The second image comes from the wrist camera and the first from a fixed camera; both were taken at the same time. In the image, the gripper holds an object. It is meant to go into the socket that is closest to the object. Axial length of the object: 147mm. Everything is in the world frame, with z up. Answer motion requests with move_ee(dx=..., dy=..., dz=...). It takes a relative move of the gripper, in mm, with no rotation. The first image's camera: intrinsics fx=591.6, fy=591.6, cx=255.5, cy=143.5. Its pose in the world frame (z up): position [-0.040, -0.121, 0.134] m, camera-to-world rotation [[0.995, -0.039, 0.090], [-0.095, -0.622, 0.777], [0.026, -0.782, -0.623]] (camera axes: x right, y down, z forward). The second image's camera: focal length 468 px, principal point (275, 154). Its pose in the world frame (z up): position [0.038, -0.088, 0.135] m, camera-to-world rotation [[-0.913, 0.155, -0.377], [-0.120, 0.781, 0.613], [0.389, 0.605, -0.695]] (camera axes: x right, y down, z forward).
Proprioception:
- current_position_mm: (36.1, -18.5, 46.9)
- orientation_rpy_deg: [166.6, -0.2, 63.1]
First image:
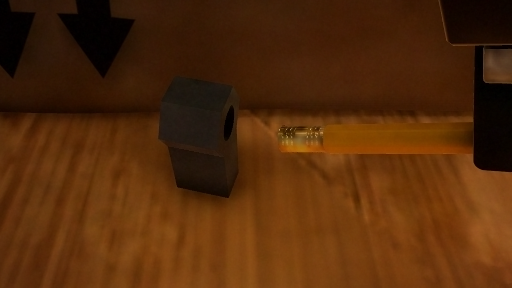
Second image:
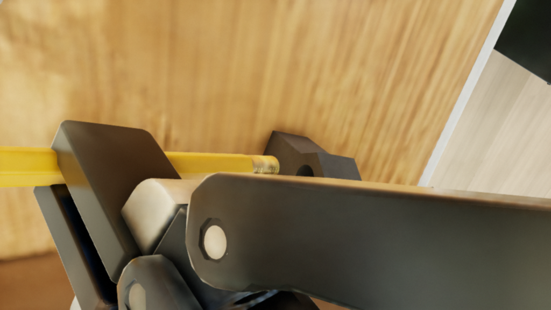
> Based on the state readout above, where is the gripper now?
(36.1, -18.5, 46.9)
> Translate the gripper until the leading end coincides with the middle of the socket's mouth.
move_ee(dx=-14.5, dy=9.7, dz=-1.0)
